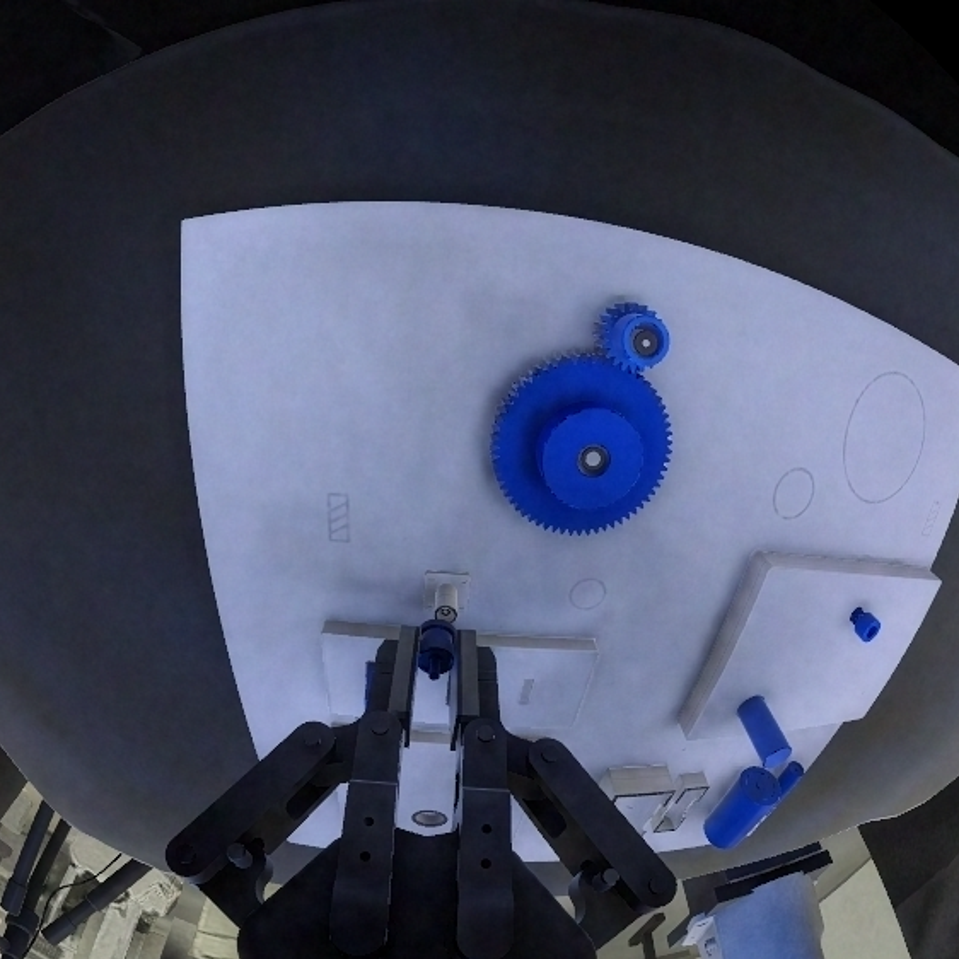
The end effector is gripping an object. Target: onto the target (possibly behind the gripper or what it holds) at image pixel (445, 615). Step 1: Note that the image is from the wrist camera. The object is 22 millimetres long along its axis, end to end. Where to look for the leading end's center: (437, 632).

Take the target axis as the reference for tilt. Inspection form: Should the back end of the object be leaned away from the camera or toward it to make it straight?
The back end should be leaned 3.4° toward the camera.
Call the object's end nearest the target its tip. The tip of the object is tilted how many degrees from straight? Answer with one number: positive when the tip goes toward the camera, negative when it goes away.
+3.4°
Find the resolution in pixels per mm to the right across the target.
2.7
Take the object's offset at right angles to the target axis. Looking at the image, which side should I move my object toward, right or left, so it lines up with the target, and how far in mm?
Right, 2.8 mm
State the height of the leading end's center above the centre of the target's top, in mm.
2.0
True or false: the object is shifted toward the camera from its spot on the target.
False
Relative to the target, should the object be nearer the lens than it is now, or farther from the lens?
Nearer
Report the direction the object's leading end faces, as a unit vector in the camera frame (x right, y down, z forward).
[0.05, -0.52, 0.85]
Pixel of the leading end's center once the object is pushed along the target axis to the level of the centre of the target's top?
(437, 629)
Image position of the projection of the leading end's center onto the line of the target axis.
(445, 618)
